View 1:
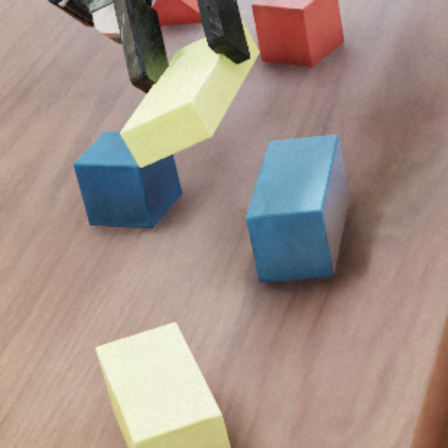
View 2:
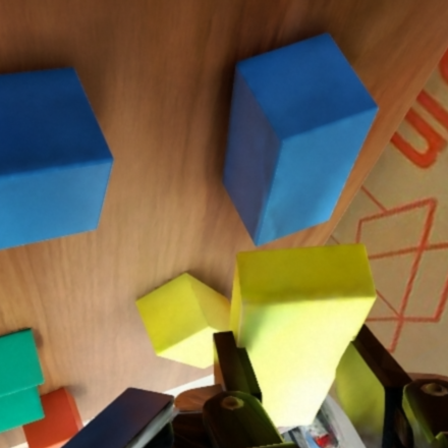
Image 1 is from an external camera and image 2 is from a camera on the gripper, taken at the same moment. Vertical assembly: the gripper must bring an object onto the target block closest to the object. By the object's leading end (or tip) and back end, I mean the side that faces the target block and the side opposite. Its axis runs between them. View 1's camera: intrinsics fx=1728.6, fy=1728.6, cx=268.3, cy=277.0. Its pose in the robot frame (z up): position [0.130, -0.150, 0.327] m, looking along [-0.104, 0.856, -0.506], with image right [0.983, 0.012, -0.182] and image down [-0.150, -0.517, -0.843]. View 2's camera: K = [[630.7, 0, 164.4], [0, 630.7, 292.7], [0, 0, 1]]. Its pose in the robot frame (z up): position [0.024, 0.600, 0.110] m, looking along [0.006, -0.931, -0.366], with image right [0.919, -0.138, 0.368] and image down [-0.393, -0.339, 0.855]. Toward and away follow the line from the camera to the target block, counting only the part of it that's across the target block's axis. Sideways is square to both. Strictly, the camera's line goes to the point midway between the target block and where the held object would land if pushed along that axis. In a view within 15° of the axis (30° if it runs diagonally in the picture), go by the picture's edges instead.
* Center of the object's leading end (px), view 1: (203, 107)
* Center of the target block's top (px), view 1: (293, 173)
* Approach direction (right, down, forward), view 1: [0.18, 0.84, 0.51]
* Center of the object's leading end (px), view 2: (278, 331)
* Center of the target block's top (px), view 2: (309, 187)
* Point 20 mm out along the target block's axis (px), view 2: (340, 242)
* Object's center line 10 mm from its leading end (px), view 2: (283, 363)
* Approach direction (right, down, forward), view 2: [-0.37, -0.85, 0.37]
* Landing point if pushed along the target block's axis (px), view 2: (228, 231)
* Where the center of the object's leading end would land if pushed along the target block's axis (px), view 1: (222, 192)
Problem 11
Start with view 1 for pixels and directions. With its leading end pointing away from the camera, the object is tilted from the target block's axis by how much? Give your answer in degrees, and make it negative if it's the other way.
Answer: -11
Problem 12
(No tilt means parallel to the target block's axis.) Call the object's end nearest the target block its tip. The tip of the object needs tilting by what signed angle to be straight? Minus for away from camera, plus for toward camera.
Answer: -11°
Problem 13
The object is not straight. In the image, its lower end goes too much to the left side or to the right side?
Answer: right
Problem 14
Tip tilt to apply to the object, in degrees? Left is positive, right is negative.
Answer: +16°
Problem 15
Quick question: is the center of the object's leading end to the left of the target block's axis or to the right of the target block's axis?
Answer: Left
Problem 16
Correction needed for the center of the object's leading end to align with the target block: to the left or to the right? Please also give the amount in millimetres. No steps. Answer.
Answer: Right, 27 mm
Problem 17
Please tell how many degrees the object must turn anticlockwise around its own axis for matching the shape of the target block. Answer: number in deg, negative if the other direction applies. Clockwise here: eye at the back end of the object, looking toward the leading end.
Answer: 0
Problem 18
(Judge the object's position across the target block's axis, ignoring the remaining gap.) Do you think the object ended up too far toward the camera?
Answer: Yes
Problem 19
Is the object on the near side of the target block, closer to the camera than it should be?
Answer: Yes
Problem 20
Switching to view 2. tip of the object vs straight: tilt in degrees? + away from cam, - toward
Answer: +13°
